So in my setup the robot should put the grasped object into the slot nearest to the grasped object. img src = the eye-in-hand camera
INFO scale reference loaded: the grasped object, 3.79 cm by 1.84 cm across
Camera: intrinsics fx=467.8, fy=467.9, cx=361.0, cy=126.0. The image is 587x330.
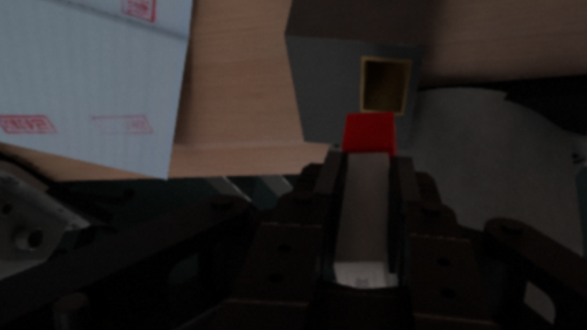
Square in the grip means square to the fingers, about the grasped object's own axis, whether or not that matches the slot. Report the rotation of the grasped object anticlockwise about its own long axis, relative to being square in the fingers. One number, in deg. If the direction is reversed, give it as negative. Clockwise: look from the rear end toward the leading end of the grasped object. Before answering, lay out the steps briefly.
Across its leading end, its midline runs from x=352, y=149 to x=397, y=148
Square in the fingers, that would run from x=352, y=146 to x=396, y=150
So it's rolled about 9° anticlockwise
Answer: 9
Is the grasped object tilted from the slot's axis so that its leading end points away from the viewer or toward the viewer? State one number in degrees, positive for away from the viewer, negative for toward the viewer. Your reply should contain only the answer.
19
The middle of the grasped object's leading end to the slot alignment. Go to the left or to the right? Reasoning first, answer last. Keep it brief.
Leading end at x=374, y=148, slot at x=384, y=88
Gap along the axis ≈ 38.4 mm
Pushed straight in, it lands at x=380, y=74
Its miss has a component of 4.8 px to the left
Scale that way ≈ 2.18 px/mm
Offset = 4.8 / 2.18 = 2.2 mm
Answer: right
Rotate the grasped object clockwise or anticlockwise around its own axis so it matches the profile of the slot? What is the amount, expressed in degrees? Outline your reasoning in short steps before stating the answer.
Across its leading end, its midline runs from x=352, y=149 to x=397, y=148
Matched to the slot, that would run from x=352, y=147 to x=397, y=150
So it's rolled about 8° anticlockwise
Answer: clockwise, 8 deg
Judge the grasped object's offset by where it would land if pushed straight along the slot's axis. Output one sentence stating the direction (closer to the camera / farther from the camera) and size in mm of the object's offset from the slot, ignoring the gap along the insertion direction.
The object is 10.5 mm closer to the camera.
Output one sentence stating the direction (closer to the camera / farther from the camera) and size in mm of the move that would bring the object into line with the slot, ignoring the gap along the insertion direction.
Move it 10.5 mm farther from the camera.
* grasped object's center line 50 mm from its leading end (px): x=367, y=251
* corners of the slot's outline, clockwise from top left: x=364, y=60, x=408, y=63, x=401, y=112, x=362, y=109
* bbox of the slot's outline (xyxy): [362, 60, 408, 112]
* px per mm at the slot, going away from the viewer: 1.3
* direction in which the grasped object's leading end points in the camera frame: [0.07, -0.63, 0.78]
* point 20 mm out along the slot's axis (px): x=381, y=124
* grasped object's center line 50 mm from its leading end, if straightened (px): x=364, y=273
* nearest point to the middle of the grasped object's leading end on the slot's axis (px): x=378, y=161
